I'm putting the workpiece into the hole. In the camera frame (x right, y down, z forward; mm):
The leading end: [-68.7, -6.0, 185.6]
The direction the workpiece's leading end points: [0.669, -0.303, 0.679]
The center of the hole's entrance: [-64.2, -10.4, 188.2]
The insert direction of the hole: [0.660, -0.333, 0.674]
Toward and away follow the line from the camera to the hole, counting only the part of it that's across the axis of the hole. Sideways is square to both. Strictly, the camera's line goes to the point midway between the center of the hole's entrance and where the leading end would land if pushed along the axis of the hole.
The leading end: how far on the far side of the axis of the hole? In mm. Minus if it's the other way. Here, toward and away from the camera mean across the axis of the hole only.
+1.6

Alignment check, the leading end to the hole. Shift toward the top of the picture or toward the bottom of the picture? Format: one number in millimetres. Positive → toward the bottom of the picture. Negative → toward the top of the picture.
-2.3

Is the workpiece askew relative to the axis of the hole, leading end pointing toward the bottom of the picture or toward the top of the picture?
down
